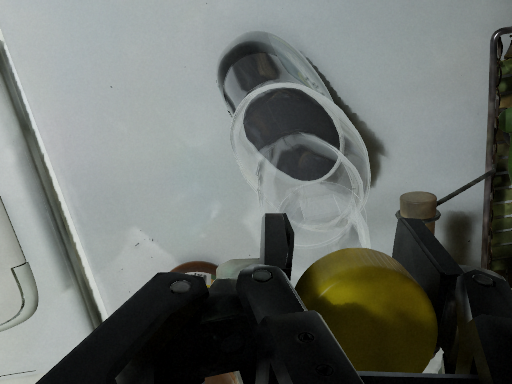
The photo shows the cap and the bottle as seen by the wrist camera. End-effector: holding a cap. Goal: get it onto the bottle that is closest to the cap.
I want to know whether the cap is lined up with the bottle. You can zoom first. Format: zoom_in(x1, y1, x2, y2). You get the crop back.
zoom_in(210, 114, 480, 384)
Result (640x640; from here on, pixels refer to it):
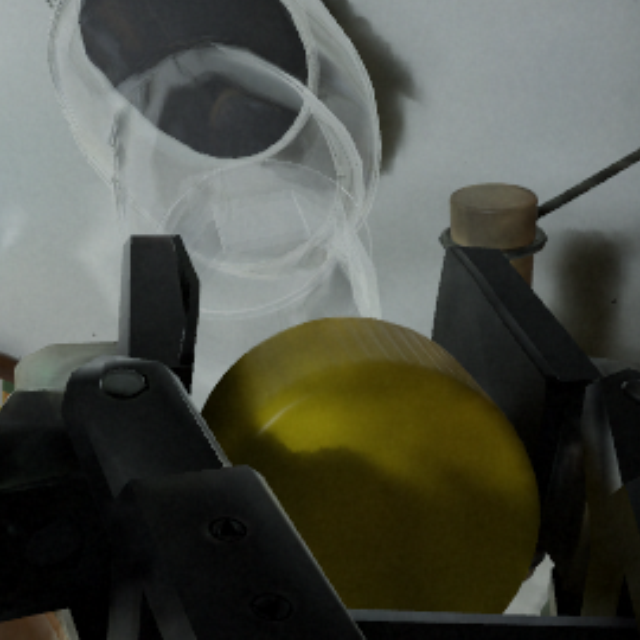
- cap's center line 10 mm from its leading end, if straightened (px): [361, 520]
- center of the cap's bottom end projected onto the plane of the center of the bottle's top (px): [294, 327]
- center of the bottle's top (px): [280, 326]
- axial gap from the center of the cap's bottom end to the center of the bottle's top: 30.9 mm
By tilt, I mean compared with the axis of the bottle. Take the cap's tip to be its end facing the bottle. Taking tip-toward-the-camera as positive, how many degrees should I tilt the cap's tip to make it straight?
12.6 degrees
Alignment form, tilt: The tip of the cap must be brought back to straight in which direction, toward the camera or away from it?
The tip must be brought back 12.6° toward the camera.
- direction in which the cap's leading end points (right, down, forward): [-0.03, -0.18, 0.98]
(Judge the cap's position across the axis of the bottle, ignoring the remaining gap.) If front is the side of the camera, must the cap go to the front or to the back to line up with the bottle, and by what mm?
To the front, 0.8 mm.
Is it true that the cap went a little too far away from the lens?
Yes
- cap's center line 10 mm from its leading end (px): [362, 501]
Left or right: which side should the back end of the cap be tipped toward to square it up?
Left
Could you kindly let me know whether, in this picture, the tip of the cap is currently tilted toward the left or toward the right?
The tip is tilted toward the left.
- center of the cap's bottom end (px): [341, 464]
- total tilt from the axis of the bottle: 13.2°
